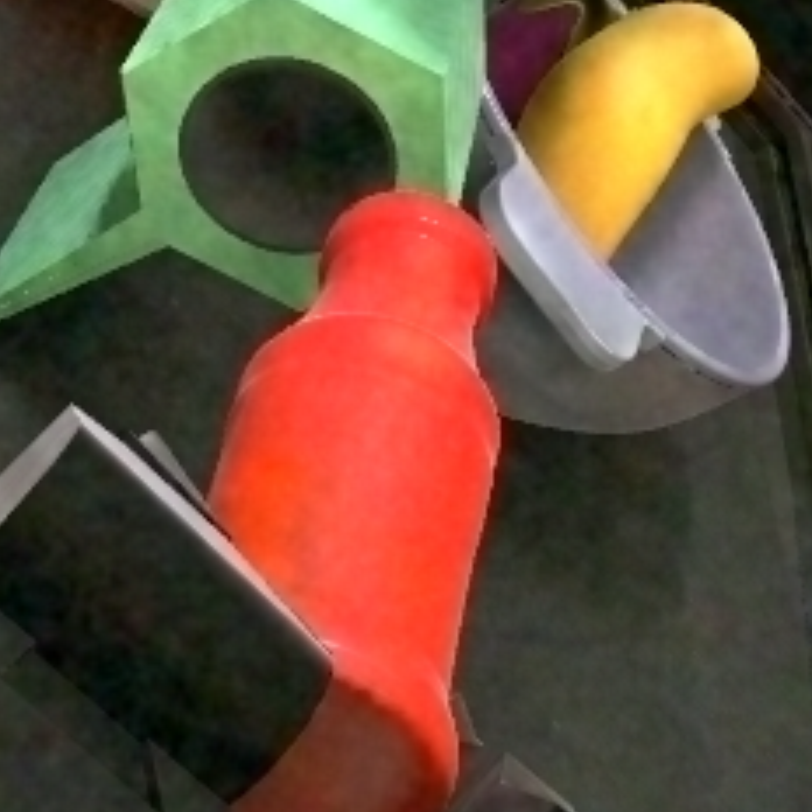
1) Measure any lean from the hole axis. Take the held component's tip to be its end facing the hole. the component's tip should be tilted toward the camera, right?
no
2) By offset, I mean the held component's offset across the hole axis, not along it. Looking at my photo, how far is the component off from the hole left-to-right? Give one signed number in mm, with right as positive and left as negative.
+19.0 mm
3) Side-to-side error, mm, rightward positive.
19.0 mm
